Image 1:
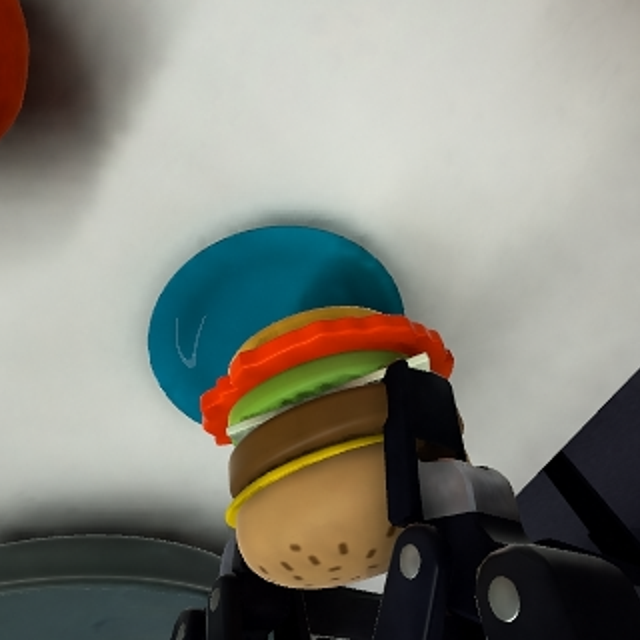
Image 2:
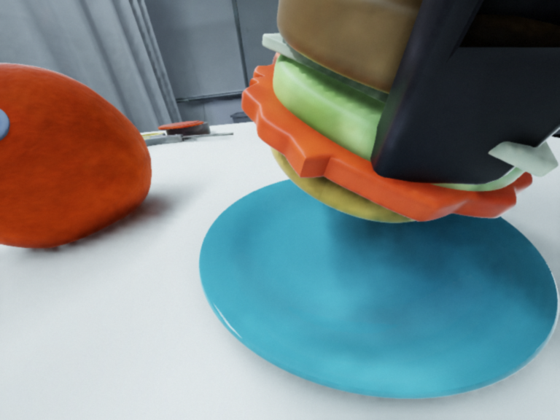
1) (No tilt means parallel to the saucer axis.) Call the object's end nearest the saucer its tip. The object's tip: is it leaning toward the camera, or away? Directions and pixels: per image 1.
toward
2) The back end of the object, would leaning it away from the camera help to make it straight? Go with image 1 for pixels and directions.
No
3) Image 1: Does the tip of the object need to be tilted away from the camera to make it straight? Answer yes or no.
yes
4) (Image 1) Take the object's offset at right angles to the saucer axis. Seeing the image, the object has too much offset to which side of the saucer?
The right
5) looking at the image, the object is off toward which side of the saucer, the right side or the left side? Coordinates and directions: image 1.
the right side
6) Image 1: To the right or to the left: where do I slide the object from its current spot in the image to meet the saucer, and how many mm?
To the left, 11 mm
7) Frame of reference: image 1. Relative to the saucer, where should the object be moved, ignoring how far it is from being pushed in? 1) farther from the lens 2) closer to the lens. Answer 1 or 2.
1
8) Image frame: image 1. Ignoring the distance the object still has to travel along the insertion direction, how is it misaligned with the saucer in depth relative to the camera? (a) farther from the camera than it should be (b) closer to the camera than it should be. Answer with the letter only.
b
